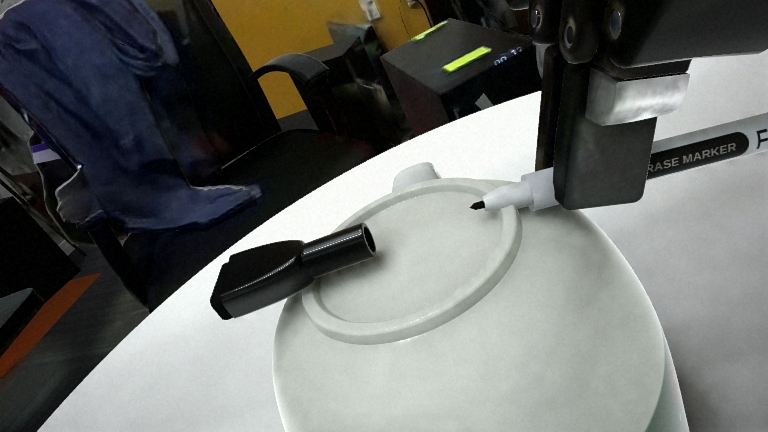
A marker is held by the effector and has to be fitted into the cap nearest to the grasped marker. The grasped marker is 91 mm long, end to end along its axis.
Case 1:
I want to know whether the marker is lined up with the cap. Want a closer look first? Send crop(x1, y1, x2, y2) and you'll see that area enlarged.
crop(310, 20, 620, 330)
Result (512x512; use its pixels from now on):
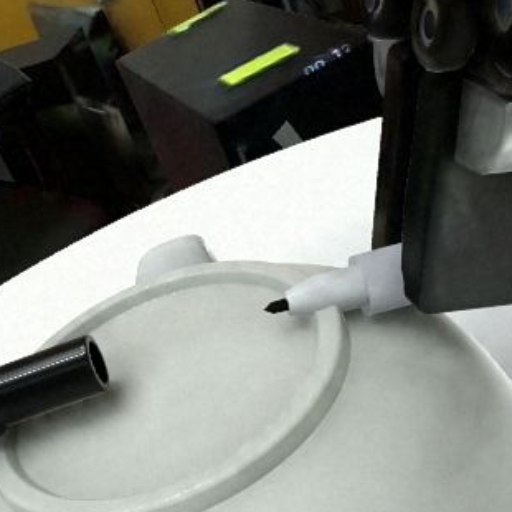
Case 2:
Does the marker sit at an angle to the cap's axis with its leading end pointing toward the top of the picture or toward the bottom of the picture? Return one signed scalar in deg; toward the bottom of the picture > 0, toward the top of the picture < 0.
-5
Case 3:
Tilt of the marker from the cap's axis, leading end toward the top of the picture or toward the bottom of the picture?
Up
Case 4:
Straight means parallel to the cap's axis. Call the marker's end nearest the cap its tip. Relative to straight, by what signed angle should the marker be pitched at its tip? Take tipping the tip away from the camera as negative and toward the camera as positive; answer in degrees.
-12°
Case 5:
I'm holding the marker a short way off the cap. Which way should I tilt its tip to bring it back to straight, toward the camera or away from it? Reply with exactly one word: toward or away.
away
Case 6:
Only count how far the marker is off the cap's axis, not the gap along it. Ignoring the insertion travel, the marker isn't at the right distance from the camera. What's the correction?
Bring it closer to the camera.
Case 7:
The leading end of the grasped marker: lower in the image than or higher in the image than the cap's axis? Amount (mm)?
1 mm lower
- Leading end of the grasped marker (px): (263, 310)
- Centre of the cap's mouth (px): (98, 362)
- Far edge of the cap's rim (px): (103, 360)
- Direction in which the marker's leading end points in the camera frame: [-0.97, 0.25, 0.00]
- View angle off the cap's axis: 76°
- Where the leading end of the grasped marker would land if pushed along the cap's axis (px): (104, 366)
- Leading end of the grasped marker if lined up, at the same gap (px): (259, 304)
